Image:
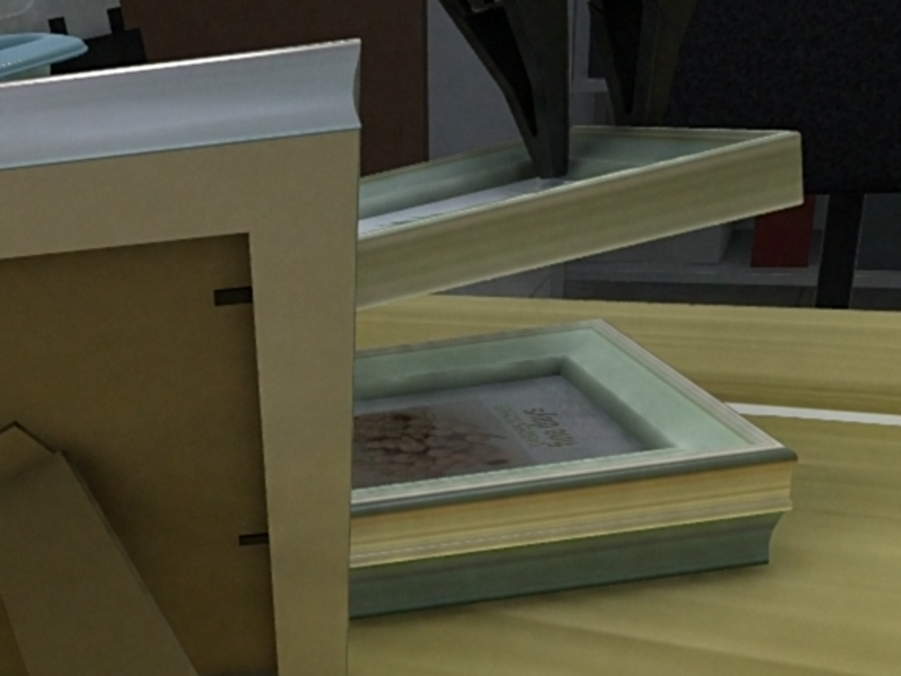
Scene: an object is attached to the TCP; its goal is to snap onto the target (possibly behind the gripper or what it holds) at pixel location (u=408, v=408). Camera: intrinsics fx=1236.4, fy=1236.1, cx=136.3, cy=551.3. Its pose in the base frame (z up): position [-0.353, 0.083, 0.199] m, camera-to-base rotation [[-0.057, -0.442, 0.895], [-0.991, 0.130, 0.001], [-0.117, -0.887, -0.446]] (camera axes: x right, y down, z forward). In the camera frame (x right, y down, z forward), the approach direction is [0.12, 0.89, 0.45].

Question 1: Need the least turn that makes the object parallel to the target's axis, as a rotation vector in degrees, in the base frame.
[6, -6, 0]
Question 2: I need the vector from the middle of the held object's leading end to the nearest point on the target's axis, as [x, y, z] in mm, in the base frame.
[-3.4, -5.0, 0.0]
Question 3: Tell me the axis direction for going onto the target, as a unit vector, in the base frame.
[0.00, 0.00, -1.00]
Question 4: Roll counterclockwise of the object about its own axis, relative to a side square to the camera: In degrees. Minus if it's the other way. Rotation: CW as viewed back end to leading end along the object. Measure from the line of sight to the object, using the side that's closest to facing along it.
14
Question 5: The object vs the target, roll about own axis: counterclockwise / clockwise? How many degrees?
2° counterclockwise
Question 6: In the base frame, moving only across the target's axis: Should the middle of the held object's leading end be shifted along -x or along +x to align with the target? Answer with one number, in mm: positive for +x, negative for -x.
-3.4
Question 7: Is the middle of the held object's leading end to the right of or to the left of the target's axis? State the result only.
left
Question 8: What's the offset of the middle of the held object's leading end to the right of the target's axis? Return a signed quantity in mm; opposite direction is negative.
-5.6
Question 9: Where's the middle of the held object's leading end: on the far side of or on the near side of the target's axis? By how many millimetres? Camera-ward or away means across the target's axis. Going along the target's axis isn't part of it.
2.2 mm to the far side
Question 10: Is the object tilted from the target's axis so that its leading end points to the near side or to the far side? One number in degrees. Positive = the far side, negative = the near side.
-5
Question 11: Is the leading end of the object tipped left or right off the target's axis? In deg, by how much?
7° right
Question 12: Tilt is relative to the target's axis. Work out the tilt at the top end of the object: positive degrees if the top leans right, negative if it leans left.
-7°
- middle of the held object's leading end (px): [387, 258]
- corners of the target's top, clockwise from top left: [122, 379], [603, 316], [794, 447], [145, 532]
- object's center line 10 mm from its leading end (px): [383, 227]
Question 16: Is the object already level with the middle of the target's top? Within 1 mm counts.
no
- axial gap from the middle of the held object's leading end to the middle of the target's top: 51.7 mm
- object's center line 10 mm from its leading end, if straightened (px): [386, 227]
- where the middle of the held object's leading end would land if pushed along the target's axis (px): [391, 406]
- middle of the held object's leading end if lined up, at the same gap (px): [405, 258]
